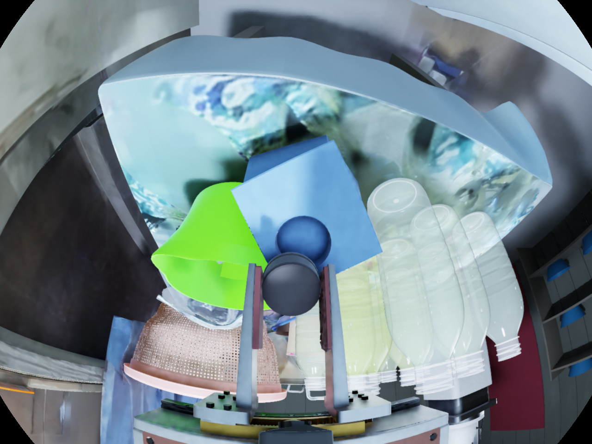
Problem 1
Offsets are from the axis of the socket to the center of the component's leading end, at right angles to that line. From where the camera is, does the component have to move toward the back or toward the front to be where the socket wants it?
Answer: front

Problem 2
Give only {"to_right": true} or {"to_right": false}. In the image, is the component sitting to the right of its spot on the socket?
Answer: {"to_right": false}

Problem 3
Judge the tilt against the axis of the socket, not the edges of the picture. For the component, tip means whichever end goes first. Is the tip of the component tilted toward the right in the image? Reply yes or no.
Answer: no
